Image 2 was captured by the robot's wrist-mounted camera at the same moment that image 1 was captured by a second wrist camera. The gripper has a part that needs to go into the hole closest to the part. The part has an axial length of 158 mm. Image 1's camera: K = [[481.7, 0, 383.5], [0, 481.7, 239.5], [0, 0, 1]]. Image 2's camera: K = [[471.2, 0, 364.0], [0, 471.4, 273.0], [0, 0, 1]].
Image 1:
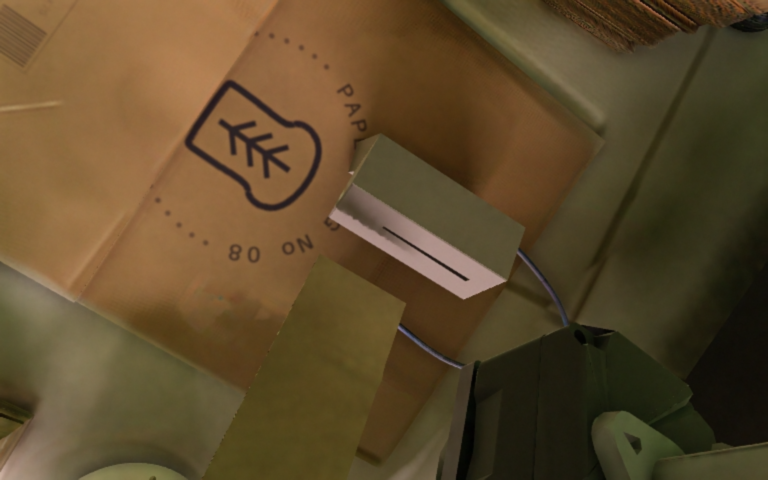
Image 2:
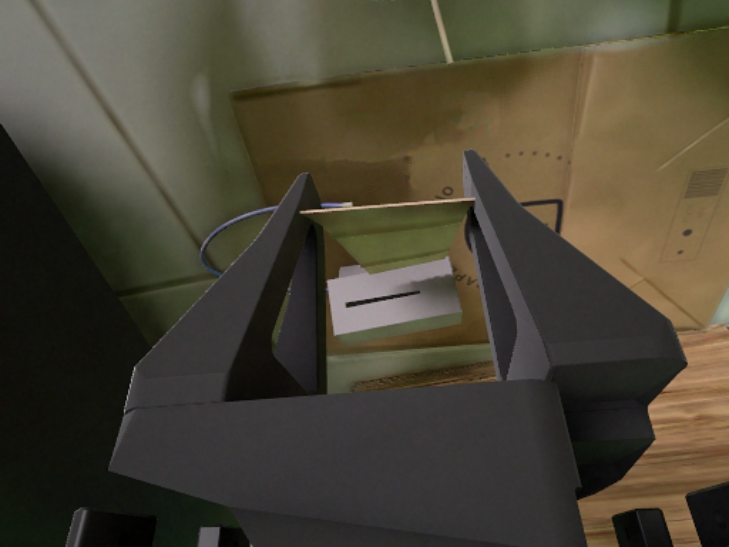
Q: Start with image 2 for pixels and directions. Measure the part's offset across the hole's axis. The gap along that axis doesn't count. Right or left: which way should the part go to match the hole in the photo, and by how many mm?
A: Left, 20 mm
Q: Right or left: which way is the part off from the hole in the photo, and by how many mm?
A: Right, 20 mm
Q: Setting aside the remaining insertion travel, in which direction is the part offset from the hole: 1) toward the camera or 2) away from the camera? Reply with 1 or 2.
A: 2
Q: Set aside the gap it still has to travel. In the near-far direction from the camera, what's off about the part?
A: It's too far from the camera.
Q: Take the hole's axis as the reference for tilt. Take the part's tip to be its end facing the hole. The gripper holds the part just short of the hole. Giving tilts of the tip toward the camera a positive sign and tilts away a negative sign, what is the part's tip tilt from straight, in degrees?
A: -15°
